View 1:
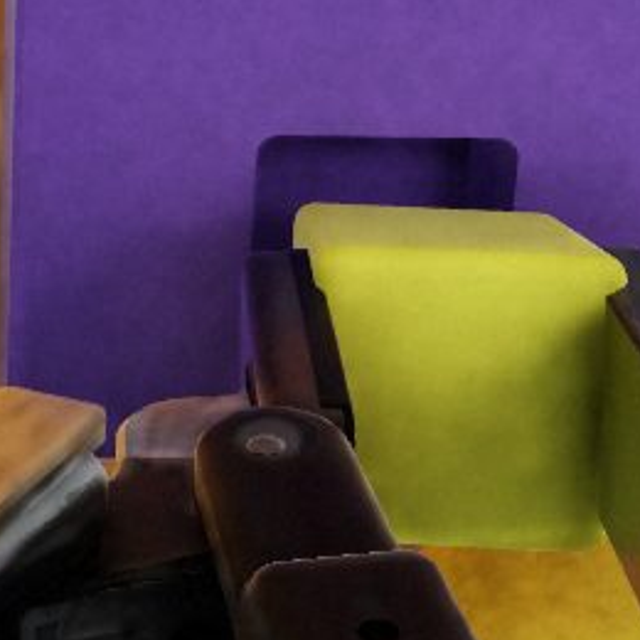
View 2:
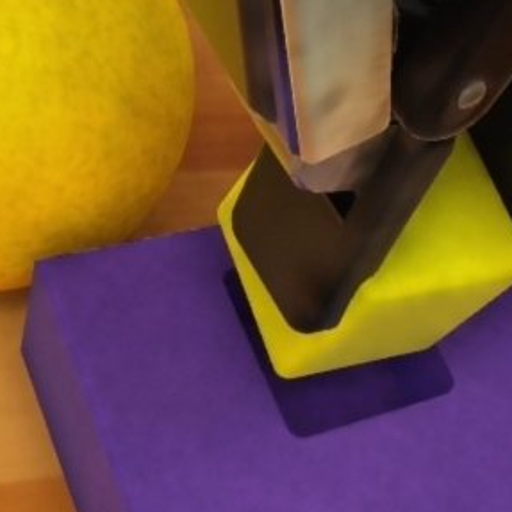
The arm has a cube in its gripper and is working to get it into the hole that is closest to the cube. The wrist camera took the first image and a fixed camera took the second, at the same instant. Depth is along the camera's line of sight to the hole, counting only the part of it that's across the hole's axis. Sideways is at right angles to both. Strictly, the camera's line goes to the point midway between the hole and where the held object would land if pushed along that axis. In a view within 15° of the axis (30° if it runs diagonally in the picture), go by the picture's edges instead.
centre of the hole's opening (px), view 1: (379, 265)
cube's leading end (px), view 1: (416, 333)
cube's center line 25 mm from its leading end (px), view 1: (457, 393)
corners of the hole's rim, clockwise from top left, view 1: (257, 135), (520, 138), (495, 388), (242, 389)
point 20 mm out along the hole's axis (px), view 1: (430, 323)
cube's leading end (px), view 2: (321, 282)
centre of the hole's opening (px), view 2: (339, 331)
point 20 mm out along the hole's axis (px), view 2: (383, 264)
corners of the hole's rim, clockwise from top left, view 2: (218, 271), (380, 235), (459, 390), (292, 441)
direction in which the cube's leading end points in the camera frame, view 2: [-0.47, 0.44, 0.77]
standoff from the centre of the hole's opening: 6.7 mm
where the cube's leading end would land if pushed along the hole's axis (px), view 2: (309, 304)
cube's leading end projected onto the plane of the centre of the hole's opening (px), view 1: (400, 313)
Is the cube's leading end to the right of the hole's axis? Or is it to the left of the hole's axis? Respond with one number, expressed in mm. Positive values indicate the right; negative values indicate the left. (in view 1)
2.7
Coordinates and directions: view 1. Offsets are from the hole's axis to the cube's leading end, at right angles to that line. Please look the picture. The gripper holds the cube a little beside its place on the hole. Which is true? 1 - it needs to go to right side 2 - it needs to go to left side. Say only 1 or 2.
2
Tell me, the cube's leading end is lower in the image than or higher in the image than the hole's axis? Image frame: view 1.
lower
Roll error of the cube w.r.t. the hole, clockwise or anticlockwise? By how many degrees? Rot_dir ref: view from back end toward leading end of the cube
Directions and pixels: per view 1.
0 degrees
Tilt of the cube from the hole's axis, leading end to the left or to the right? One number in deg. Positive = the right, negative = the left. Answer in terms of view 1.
8
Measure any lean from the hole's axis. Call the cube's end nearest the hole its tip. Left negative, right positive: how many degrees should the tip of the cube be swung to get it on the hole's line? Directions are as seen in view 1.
-8°
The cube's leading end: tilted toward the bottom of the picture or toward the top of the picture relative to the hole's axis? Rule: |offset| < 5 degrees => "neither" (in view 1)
down
